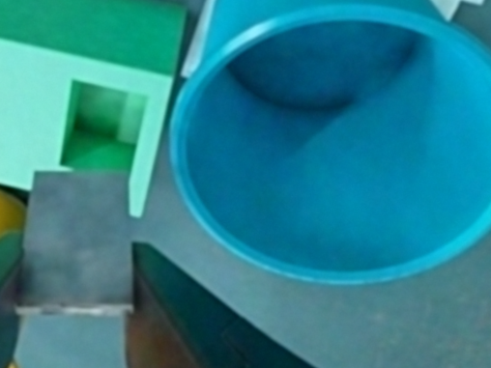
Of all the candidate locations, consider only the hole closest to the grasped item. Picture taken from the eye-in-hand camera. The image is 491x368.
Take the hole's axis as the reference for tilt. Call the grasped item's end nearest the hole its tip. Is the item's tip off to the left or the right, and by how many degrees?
The left, 11°

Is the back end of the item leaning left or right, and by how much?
Right, 11°

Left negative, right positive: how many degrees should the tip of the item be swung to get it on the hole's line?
11°

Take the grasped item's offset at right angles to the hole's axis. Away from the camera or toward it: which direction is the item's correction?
Away from the camera.

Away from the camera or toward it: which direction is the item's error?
Toward the camera.

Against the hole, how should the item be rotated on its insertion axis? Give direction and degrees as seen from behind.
Clockwise 8°

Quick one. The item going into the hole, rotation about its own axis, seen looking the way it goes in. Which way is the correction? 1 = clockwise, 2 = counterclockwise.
1

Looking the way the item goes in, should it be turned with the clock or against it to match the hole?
With it

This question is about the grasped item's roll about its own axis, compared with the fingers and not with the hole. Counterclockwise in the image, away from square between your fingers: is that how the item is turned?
Yes

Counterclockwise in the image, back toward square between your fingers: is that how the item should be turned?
No

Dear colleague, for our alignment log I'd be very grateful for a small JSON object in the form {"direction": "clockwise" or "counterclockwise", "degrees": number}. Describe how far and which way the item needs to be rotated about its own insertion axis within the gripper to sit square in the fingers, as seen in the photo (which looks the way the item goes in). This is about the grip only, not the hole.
{"direction": "clockwise", "degrees": 5}

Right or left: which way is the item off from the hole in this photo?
It's off to the right.

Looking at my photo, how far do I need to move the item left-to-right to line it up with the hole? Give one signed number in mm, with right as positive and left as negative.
-2 mm

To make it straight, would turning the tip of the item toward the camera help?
No
